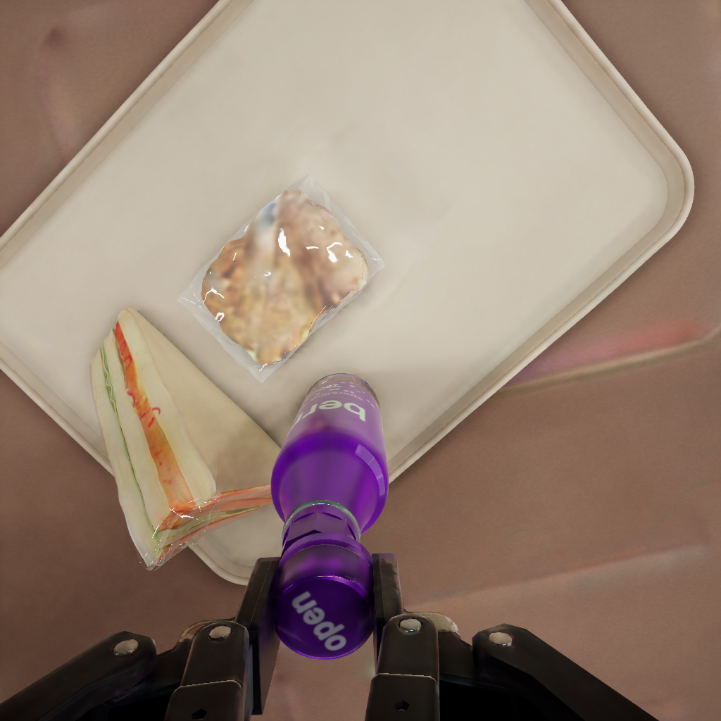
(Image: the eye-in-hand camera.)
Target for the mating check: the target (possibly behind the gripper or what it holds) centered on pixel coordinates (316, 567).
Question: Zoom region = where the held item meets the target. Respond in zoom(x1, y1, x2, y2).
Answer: zoom(250, 490, 410, 650)
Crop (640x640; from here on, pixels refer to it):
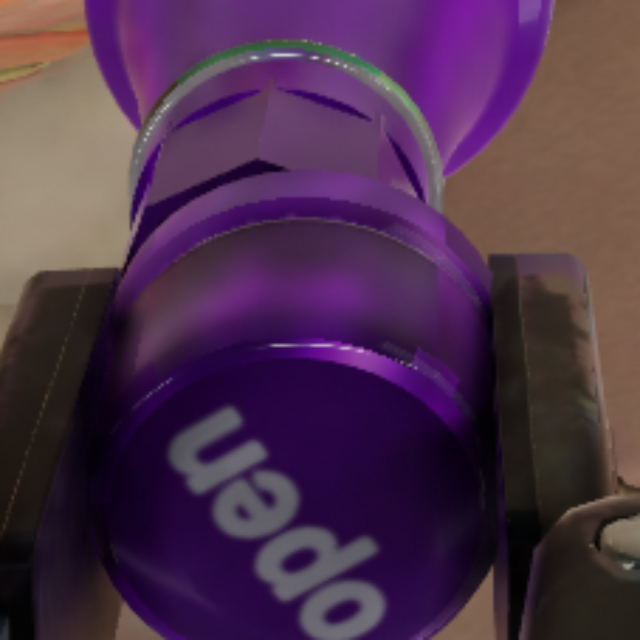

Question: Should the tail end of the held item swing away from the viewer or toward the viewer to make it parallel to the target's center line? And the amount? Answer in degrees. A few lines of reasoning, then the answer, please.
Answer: If it were straight, the held item would be seen about 32° from end-on
It's seen about 37° from end-on
Its tail end leans 37 - 32 = 5° away from the viewer, so its leading end points toward the viewer
Answer: Toward, 5°

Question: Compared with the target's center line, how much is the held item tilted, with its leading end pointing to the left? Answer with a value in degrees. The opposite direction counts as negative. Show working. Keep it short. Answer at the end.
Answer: Leading end at (309, 345)
10 mm back along its center line: (301, 440)
If it were straight, that would be at (299, 427)
The difference has a component of 3.8 px to the right
At about 14.58 px/mm, that's 3.8 / 14.58 = 0.3 mm
Its tail end leans asin(0.3 / 10) = 2° that way, so its leading end points to the left
Answer: +2

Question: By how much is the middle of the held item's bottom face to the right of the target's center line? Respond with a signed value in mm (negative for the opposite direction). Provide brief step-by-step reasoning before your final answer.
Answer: Leading end at (309, 345), target at (268, 309)
Gap along the axis ≈ 4.0 mm
Pushed straight on, it lands at (313, 315)
Its miss has a component of 45.4 px to the right
Scale that way ≈ 13.35 px/mm
Offset = 45.4 / 13.35 = 3.4 mm
Answer: +3.4
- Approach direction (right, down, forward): [0.01, -0.17, 0.99]
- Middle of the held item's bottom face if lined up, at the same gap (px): (263, 339)
